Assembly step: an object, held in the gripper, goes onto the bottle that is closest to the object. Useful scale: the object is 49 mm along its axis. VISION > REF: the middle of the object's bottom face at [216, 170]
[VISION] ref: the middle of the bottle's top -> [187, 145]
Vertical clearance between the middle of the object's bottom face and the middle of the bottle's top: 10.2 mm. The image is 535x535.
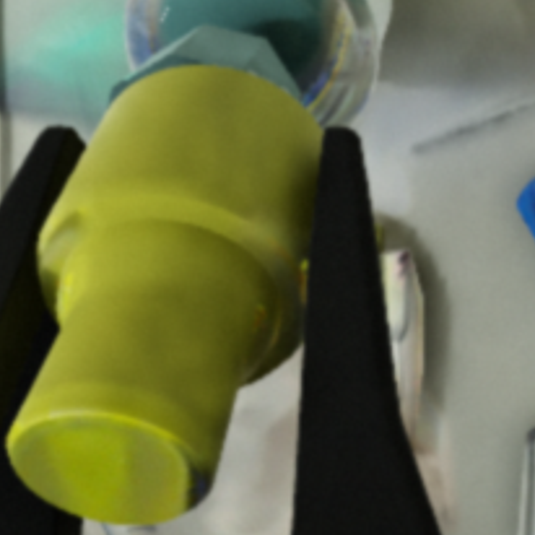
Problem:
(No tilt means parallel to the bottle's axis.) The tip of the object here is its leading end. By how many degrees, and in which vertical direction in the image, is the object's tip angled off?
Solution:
15° up
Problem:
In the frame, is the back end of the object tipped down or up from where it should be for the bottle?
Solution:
down
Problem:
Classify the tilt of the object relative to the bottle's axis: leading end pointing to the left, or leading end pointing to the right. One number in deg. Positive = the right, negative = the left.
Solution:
0
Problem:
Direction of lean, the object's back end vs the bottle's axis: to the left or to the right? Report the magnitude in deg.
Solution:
0°
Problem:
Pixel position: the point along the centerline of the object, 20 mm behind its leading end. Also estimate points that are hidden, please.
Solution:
[180, 272]
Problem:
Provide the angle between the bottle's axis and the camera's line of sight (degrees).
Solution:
20
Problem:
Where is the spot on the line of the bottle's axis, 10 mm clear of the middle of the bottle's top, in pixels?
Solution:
[169, 167]
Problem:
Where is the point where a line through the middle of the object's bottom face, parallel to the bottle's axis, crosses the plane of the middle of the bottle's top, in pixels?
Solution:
[231, 146]
